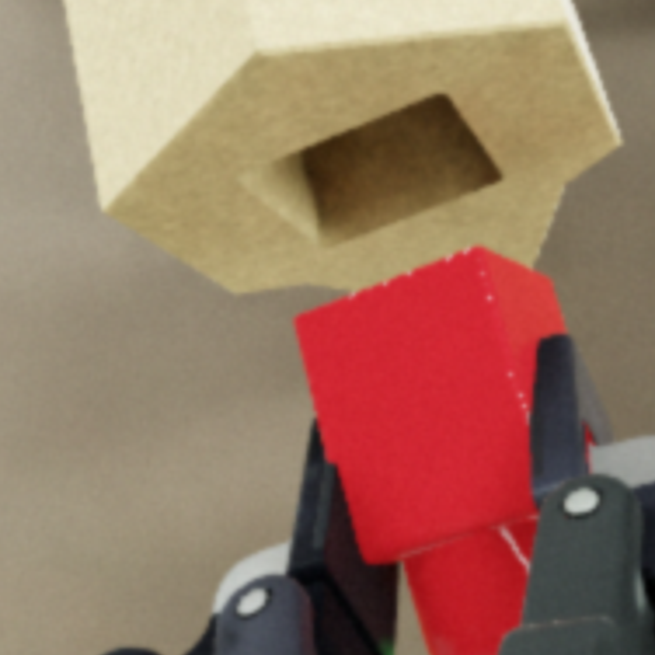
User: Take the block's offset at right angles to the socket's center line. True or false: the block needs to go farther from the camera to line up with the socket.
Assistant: True

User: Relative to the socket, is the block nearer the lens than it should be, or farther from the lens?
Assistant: Nearer

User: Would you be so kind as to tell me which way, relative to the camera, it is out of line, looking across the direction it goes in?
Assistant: Toward the camera

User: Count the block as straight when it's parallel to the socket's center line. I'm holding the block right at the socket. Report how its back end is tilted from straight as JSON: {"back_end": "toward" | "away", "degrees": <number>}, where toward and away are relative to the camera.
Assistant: {"back_end": "away", "degrees": 6.5}

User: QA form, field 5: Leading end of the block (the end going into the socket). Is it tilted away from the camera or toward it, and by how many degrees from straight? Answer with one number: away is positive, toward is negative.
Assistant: -6.5°

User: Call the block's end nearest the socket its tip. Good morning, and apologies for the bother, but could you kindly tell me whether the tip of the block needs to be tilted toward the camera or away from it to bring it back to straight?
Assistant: Away

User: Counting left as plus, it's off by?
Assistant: -3 mm
